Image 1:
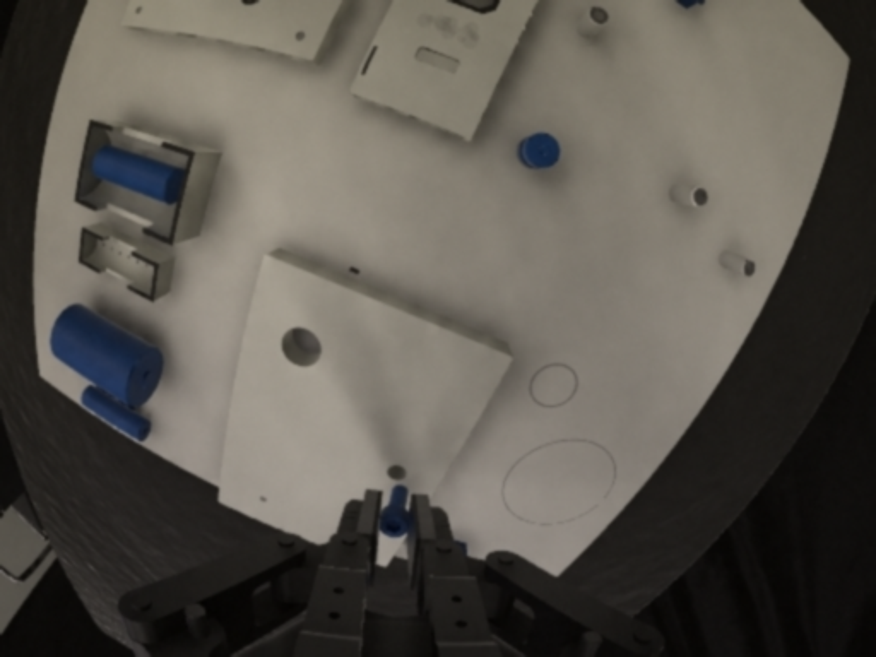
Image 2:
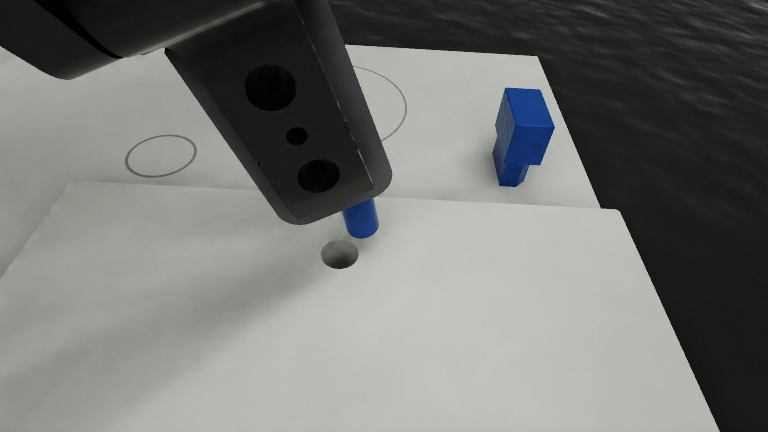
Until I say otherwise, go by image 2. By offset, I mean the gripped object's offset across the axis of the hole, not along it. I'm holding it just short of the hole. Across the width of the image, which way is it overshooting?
To the right.
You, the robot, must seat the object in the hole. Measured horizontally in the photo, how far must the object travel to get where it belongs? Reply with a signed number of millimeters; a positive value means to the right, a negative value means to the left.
-5.6 mm
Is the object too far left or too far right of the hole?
right
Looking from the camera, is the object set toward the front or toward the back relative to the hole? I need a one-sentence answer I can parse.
It is set toward the back.
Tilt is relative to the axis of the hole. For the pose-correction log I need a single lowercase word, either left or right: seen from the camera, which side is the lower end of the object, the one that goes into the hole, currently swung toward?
right
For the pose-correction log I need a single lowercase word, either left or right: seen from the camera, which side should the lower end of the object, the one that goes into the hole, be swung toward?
left
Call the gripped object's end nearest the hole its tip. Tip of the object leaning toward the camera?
No
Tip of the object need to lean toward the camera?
Yes
